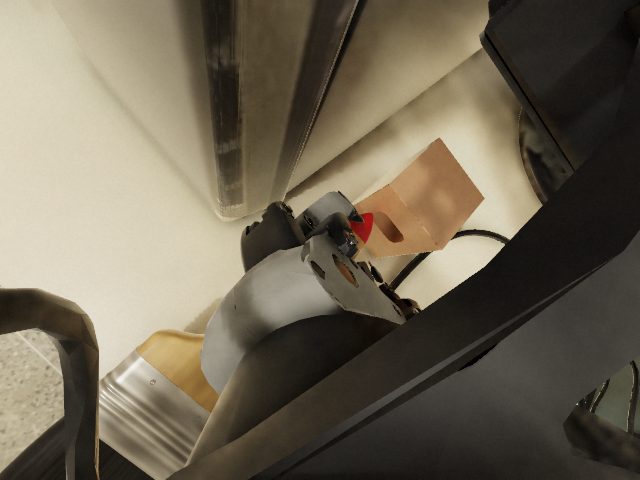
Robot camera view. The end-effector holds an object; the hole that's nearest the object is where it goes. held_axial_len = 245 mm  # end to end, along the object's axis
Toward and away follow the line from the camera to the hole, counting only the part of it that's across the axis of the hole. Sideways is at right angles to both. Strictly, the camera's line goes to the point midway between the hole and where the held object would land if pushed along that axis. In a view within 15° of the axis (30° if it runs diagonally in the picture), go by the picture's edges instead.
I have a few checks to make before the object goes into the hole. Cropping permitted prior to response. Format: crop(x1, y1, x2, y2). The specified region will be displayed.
crop(330, 150, 450, 270)
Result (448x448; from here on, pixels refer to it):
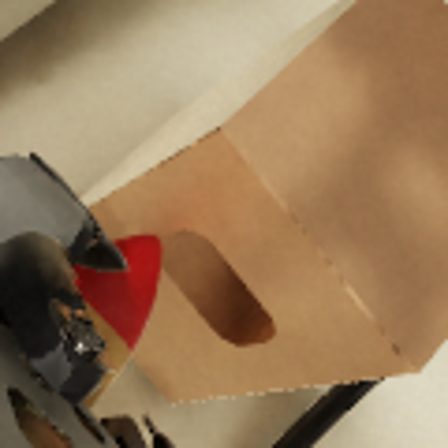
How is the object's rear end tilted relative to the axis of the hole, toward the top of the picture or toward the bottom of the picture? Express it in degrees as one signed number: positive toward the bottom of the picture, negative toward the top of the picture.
5
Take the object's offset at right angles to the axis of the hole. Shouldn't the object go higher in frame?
No
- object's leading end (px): (154, 238)
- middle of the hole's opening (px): (213, 289)
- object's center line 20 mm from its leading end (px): (98, 304)
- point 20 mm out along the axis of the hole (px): (151, 352)
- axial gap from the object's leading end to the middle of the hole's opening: 1 mm
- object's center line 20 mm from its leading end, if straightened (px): (92, 298)
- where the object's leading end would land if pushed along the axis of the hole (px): (157, 236)
